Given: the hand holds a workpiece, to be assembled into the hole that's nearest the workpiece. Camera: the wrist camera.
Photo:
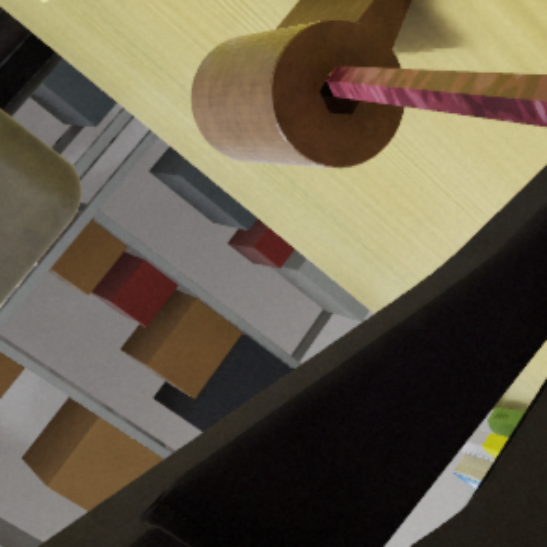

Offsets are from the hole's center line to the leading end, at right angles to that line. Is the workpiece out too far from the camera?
No
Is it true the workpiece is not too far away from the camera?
Yes
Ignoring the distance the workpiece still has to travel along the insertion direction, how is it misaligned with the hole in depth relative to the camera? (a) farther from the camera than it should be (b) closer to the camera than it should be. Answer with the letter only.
b
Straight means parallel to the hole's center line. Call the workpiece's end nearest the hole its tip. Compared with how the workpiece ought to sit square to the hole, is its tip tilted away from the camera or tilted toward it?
Away from the camera
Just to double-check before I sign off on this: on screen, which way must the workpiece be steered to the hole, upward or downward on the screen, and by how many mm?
Downward, 2 mm
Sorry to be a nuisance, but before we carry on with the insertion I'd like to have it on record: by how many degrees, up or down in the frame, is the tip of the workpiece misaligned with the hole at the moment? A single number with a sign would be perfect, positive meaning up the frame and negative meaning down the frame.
+3°
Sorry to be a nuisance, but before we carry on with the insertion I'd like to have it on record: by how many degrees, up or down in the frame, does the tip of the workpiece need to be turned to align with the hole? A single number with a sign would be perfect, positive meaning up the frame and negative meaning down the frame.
-3°
